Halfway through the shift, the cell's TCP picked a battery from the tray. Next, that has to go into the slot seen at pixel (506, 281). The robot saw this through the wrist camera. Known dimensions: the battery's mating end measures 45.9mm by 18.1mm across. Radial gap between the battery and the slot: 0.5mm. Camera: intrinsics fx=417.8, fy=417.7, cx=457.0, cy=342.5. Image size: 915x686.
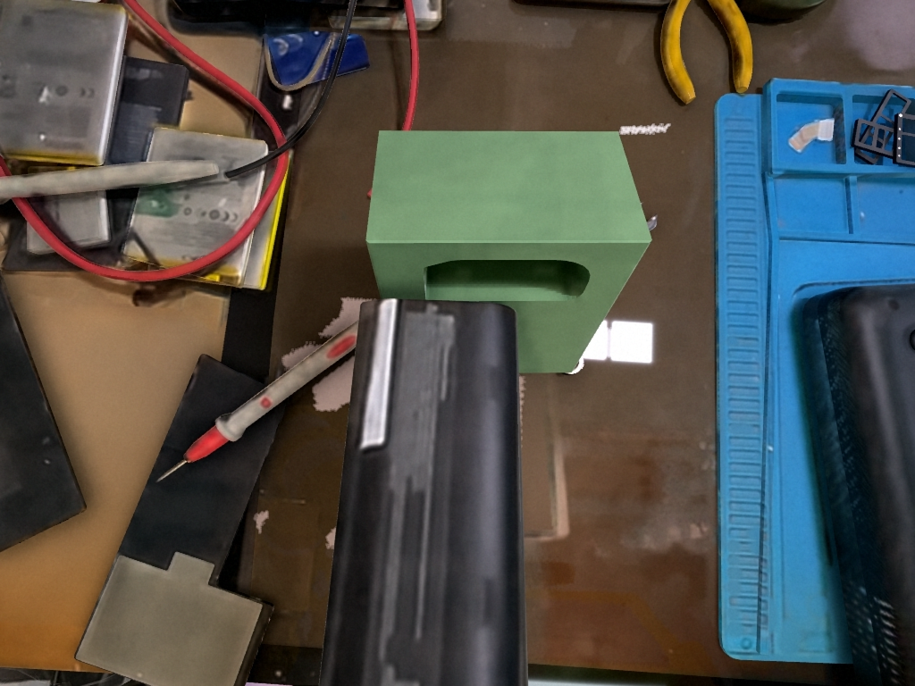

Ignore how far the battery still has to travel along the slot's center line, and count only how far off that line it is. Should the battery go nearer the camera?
Yes

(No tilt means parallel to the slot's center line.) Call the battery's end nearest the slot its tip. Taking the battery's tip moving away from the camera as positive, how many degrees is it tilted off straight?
-9°

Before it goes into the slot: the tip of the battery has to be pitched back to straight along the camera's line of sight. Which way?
Away from the lens

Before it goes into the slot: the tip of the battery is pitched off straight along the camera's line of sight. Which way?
Toward the lens

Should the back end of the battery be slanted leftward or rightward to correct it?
It should be slanted rightward.

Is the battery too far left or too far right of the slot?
left
